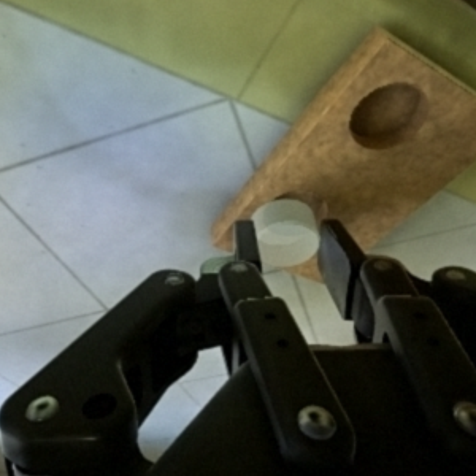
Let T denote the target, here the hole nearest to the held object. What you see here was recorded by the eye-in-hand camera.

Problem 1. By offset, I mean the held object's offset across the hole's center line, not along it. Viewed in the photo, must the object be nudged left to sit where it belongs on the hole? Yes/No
No
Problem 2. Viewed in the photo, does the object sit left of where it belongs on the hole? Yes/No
Yes
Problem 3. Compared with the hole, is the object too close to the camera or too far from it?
Too close
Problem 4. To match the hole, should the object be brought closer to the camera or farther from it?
Farther
